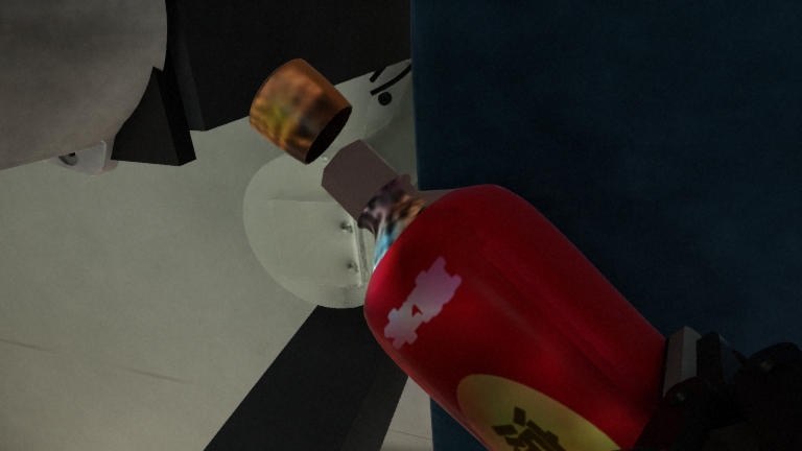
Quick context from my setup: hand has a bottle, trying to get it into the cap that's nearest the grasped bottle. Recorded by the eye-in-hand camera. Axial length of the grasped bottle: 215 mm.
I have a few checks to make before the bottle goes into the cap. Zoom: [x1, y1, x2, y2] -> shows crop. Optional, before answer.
[250, 70, 550, 370]
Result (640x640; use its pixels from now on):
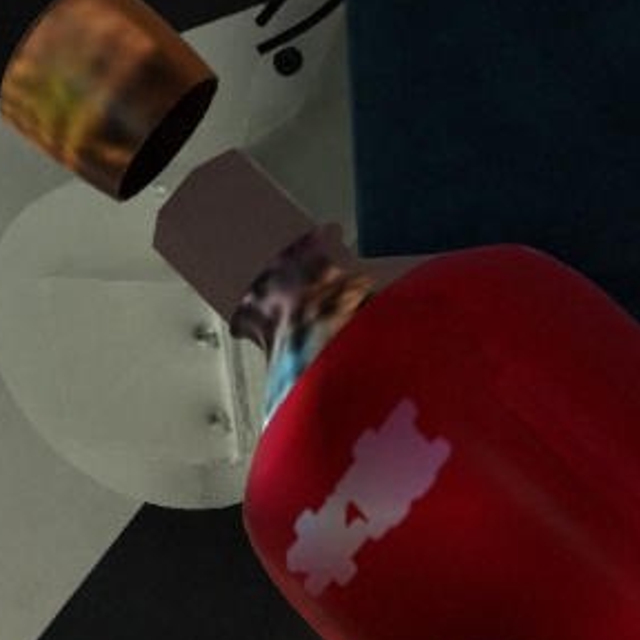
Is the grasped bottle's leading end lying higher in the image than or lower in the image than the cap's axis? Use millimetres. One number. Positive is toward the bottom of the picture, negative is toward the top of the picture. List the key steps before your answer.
Leading end at (203, 202), cap at (168, 139)
Gap along the axis ≈ 10.1 mm
Pushed straight in, it lands at (160, 166)
Its miss has a component of 25.8 px toward the bottom of the picture
Scale that way ≈ 5.65 px/mm
Offset = 25.8 / 5.65 = 4.6 mm
=> 4.6
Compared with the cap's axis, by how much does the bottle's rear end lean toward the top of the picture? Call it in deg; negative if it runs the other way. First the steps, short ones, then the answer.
Leading end at (203, 202)
50 mm back along its center line: (398, 392)
If it were straight, that would be at (413, 374)
The difference has a component of 21.8 px toward the bottom of the picture
At about 5.63 px/mm, that's 21.8 / 5.63 = 3.9 mm
Its rear end leans asin(3.9 / 50) = 4° that way, so its leading end points toward the top of the picture
=> -4
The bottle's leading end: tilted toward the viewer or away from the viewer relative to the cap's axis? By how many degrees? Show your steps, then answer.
If it were straight, the bottle would be seen about 82° from end-on
It's seen about 65° from end-on
Its rear end leans 82 - 65 = 17° toward the viewer, so its leading end points away from the viewer
=> 17° away
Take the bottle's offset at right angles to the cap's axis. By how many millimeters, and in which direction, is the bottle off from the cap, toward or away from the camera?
8.9 mm away from the camera
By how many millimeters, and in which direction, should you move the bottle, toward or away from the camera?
8.9 mm toward the camera
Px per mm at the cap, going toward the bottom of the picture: 5.8
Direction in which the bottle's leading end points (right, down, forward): [-0.69, -0.68, 0.24]
